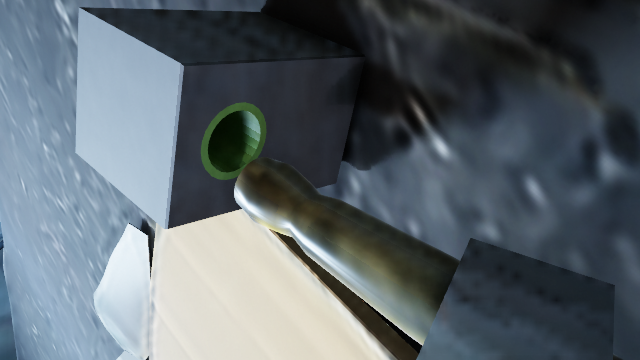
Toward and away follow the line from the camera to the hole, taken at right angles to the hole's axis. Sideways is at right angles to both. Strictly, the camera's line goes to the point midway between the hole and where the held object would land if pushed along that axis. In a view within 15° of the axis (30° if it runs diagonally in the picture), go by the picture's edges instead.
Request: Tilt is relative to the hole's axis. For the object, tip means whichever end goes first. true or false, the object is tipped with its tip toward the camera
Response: true

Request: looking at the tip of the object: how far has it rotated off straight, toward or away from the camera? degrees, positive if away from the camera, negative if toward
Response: -4°

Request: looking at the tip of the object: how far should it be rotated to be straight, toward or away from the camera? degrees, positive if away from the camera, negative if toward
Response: +4°

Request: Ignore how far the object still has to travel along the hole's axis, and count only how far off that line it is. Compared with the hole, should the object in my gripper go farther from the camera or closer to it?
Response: It should go farther from the camera.

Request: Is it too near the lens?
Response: Yes

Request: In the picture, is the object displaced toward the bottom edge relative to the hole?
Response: Yes
